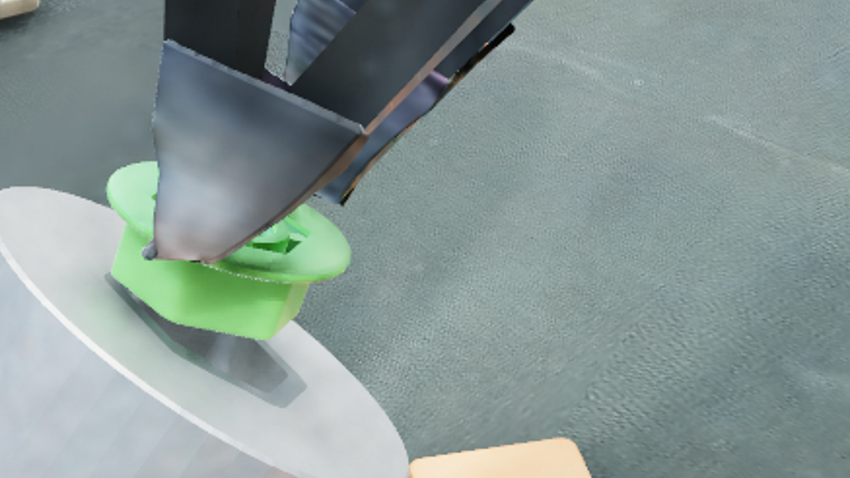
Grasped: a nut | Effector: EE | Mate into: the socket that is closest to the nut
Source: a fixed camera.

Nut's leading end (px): (205, 294)
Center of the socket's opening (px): (208, 332)
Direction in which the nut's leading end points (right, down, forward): [-0.35, 0.90, 0.27]
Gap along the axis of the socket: 5.9 mm
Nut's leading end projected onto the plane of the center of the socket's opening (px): (181, 327)
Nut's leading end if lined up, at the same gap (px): (231, 300)
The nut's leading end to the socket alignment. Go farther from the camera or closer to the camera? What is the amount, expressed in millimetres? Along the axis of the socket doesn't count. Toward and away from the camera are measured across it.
5.4 mm farther
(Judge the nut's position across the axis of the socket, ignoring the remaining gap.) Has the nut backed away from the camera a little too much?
No
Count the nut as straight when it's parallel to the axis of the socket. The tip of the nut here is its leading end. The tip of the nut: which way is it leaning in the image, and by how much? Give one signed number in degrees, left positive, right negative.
-15°
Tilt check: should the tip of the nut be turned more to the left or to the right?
left
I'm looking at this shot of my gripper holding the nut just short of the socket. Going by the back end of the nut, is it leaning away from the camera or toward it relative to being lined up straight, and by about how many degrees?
Toward the camera, 8°
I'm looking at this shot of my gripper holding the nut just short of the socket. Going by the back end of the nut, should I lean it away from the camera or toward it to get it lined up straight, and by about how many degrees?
Away from the camera, 8°
